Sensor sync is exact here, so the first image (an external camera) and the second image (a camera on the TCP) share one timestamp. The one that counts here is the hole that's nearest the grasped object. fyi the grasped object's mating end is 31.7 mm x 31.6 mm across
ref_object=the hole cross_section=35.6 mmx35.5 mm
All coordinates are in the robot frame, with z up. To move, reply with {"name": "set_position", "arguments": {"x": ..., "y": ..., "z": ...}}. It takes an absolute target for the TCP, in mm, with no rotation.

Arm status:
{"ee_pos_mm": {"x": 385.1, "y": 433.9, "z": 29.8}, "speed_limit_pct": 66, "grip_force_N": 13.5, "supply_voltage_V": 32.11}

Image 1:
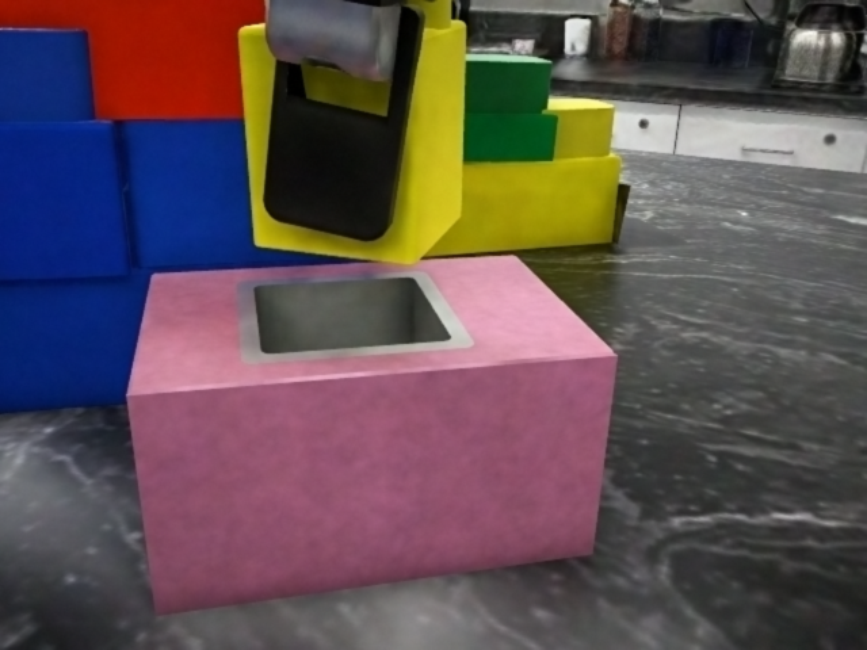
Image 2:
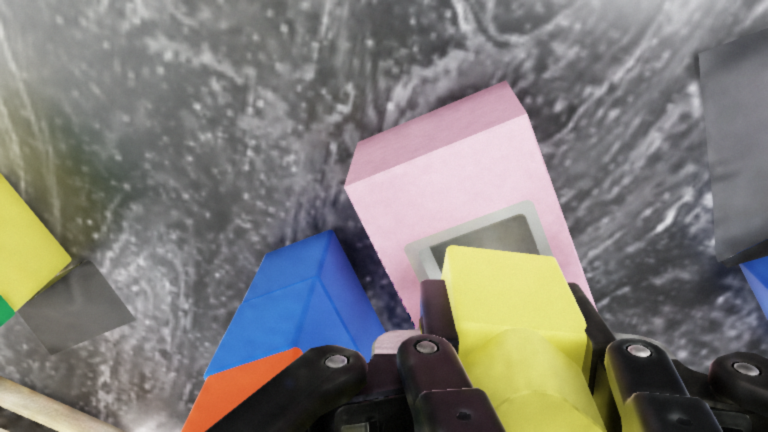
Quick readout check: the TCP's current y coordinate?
433.9 mm
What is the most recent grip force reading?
13.5 N
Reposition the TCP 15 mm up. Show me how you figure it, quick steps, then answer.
Now at {"x": 385.1, "y": 433.9, "z": 29.8}
Move by {"x": 0.0, "y": 0.0, "z": 15.0}
x: 385.1 + 0.0 = 385.1
y: 433.9 + 0.0 = 433.9
z: 29.8 + 15.0 = 44.8
=> {"name": "set_position", "arguments": {"x": 385.1, "y": 433.9, "z": 44.8}}
